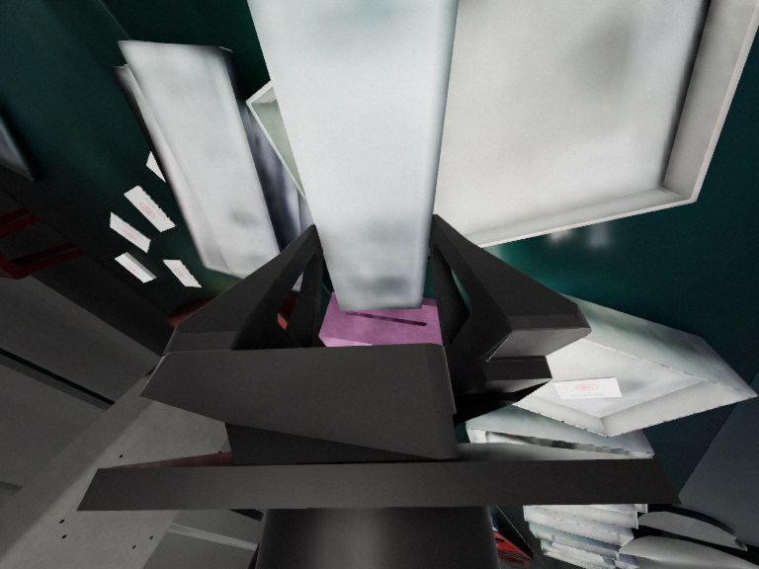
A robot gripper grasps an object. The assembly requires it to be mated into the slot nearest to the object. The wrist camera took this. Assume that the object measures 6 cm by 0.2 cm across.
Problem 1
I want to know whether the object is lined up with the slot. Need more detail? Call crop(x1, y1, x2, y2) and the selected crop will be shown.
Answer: crop(190, 0, 620, 430)
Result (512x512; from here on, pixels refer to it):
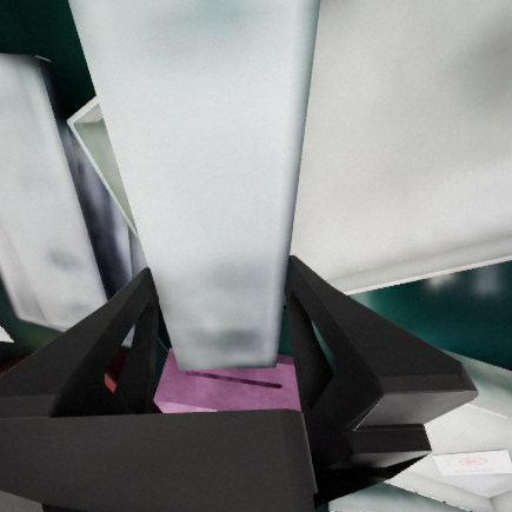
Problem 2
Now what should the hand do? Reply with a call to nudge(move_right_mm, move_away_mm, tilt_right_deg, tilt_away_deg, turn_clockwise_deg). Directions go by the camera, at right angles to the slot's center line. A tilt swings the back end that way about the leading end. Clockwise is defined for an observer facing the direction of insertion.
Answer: nudge(3.3, -5.1, 1, -13, 10)
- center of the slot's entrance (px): (233, 379)
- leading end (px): (227, 367)
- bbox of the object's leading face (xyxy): [179, 365, 276, 370]
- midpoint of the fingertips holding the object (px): (219, 272)
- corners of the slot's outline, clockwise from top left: (187, 370), (282, 384), (281, 389), (185, 374)
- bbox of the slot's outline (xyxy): [185, 370, 282, 389]
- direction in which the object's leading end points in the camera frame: [0.06, 0.69, 0.72]
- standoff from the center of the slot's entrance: 6.7 mm
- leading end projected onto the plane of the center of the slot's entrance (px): (227, 372)
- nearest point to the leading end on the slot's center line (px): (233, 375)
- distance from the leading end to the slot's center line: 6.1 mm
